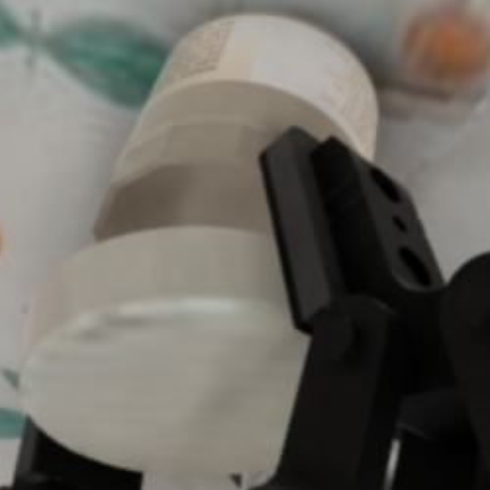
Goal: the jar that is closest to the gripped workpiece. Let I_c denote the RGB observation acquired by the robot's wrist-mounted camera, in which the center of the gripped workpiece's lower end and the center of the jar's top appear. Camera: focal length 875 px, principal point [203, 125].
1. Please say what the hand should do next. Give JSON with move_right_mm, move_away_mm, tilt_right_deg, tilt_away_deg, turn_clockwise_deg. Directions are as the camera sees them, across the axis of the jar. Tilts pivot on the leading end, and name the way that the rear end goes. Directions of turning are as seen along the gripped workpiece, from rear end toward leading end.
{"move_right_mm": 0.5, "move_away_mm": 1.9, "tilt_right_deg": -14, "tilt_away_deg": -4, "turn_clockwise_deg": 0}
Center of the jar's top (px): [221, 259]
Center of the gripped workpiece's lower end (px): [196, 330]
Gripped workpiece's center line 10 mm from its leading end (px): [195, 386]
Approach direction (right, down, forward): [0.23, -0.60, 0.77]
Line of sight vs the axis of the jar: 48°
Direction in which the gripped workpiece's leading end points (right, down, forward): [0.00, -0.70, 0.71]
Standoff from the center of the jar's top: 18.2 mm
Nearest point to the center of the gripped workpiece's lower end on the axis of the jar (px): [197, 338]
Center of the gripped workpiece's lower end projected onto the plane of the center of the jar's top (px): [220, 251]
